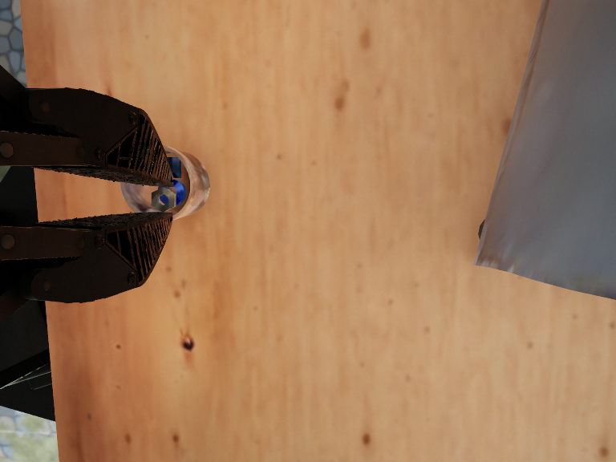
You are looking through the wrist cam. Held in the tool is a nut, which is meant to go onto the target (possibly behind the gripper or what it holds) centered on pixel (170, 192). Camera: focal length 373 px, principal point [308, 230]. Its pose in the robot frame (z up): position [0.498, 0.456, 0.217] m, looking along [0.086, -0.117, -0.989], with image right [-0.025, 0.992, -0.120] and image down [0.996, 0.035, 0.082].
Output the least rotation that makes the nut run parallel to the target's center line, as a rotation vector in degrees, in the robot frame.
[18, 0, 0]
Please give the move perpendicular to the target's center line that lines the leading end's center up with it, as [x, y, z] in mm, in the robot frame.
[-4.1, -8.6, 0.0]
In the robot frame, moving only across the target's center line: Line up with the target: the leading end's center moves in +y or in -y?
-y
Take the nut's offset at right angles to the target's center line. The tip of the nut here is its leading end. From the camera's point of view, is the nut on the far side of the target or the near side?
The near side
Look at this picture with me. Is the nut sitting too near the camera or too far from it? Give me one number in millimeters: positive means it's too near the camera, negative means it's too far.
+8.6 mm
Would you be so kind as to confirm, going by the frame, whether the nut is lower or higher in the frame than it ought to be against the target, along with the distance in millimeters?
Lower, 4.1 mm
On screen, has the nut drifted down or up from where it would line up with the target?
Down
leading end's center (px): [164, 199]
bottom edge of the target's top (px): [170, 205]
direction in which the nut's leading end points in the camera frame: [-0.19, -0.08, 0.98]
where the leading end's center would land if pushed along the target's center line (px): [184, 199]
